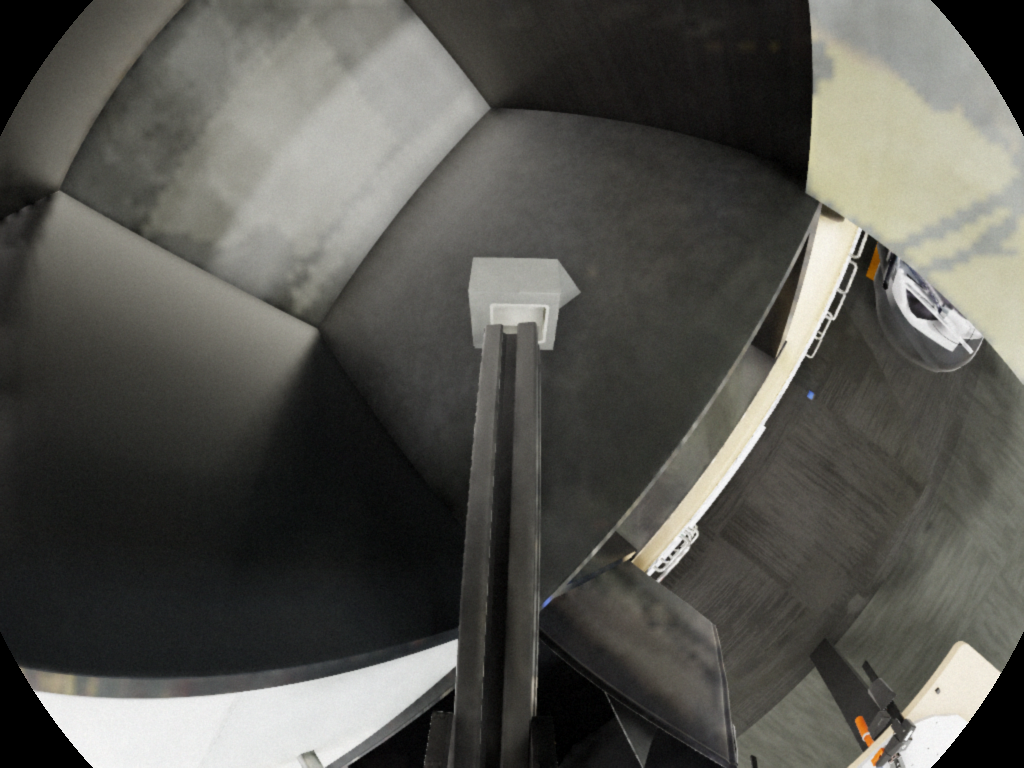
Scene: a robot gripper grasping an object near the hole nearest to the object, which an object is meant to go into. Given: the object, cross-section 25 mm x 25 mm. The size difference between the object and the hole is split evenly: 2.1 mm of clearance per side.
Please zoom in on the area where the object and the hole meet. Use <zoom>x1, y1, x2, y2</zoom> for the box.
<zoom>330, 140, 690, 500</zoom>
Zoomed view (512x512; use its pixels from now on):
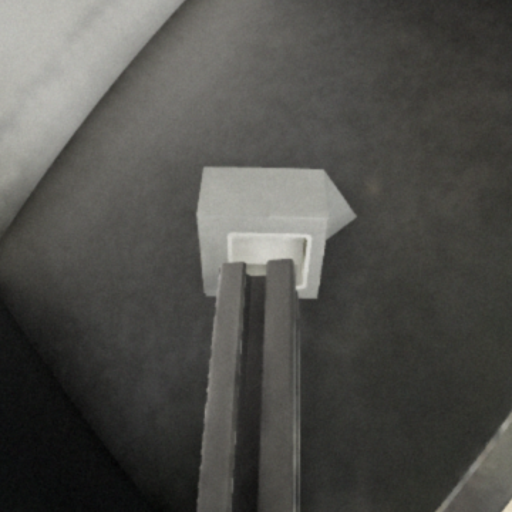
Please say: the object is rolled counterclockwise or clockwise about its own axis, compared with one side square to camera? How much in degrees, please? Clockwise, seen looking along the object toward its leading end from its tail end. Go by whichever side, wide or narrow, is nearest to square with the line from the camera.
9.0 degrees counterclockwise
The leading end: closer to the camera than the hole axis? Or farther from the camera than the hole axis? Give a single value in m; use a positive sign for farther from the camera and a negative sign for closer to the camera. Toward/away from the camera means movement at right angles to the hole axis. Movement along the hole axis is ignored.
-0.018
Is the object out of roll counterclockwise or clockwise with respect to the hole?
counterclockwise
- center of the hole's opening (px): (268, 262)
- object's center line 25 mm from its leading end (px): (258, 343)
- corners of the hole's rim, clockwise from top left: (231, 235), (307, 237), (302, 286), (233, 284)
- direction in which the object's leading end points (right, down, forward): [0.03, -0.82, 0.57]
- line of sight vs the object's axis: 49.1 degrees
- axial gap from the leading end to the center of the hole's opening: 0.027 m
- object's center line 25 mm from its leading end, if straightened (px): (259, 344)
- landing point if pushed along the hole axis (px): (262, 230)
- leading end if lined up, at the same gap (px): (268, 315)
